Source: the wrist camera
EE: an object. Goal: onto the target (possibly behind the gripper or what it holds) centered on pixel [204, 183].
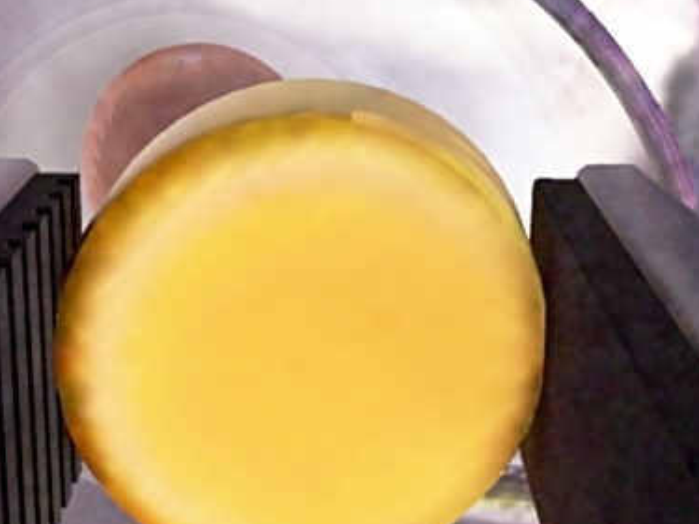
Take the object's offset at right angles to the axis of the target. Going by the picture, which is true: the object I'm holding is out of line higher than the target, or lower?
higher

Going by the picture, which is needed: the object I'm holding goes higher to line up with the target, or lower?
lower

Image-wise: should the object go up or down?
Down

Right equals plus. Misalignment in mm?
3 mm

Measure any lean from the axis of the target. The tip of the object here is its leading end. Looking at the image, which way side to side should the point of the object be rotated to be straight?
Left

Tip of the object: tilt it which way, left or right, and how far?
8° to the left
